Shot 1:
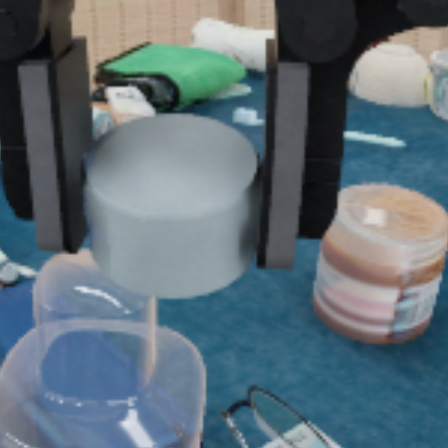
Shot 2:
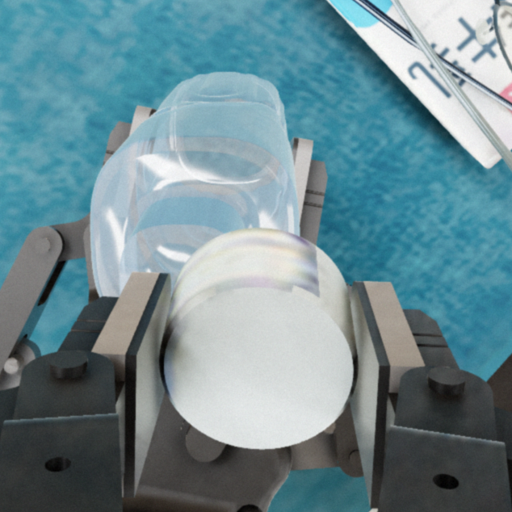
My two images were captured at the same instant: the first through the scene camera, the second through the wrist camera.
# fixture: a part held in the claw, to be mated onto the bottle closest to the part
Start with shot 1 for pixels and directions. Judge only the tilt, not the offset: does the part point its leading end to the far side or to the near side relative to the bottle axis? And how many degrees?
11° to the far side

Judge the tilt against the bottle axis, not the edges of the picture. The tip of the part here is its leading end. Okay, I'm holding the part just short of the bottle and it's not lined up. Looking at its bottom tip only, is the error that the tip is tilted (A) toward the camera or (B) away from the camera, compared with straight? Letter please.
B

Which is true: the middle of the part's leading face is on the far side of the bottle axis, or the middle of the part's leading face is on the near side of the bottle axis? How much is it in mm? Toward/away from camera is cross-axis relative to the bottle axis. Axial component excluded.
2.3 mm to the near side

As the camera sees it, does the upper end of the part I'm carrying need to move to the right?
Yes

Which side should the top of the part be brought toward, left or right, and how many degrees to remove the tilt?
Right, 2°

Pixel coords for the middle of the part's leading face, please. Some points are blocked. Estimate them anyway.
(173, 236)

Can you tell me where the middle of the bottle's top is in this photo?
(95, 279)

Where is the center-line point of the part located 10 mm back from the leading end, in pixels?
(172, 195)

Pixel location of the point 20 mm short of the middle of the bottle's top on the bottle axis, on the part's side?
(91, 192)

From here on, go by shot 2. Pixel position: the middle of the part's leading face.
(260, 309)

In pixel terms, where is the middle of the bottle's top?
(181, 287)

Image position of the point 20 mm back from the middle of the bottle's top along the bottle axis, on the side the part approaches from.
(169, 329)

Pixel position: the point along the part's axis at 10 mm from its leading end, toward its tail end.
(259, 341)

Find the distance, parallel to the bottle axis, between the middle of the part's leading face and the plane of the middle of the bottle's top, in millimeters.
11.1 mm

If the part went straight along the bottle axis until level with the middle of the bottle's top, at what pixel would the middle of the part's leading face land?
(261, 287)

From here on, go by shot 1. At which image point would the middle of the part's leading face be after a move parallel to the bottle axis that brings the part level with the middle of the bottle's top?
(172, 284)
